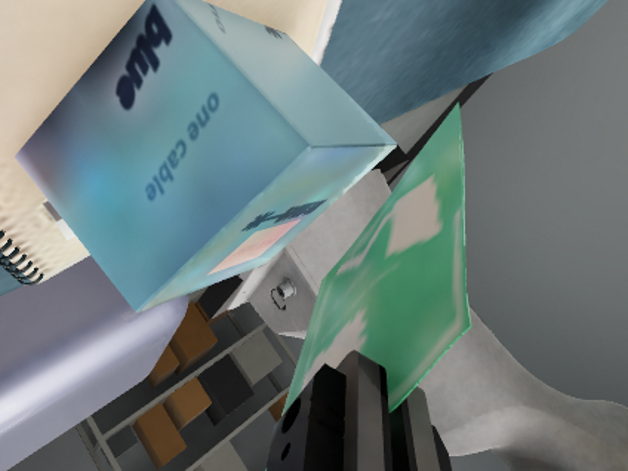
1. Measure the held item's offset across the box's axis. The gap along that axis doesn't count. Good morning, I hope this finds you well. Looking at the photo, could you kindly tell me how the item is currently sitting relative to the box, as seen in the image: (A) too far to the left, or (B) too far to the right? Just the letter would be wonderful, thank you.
B
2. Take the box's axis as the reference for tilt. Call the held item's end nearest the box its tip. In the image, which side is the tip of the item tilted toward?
Left
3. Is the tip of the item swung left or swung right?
It's swung left.
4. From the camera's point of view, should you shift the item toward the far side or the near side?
The far side
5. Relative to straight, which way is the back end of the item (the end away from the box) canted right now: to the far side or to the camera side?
Far side
